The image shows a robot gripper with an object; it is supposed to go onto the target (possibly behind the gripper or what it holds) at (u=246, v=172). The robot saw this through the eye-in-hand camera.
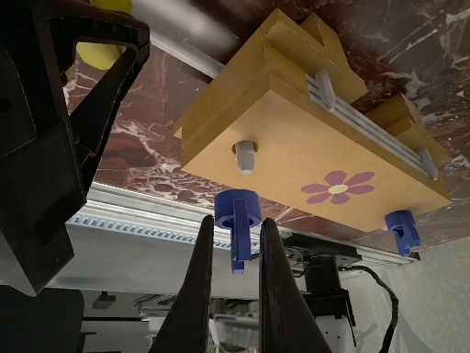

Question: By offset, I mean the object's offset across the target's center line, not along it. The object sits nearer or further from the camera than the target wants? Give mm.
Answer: Nearer, 4.3 mm.
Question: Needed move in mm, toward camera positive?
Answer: -4.3 mm
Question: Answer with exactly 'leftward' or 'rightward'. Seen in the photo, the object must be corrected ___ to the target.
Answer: rightward
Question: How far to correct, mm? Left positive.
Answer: -5.7 mm
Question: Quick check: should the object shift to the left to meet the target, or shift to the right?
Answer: It should shift to the right.
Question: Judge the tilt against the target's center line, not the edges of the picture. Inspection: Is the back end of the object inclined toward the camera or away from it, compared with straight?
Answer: The back end is inclined 3.3° away from the camera.
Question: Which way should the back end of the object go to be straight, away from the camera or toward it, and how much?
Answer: Toward the camera, 3.3 degrees.
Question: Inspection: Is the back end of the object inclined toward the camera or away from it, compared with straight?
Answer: The back end is inclined 3.3° away from the camera.
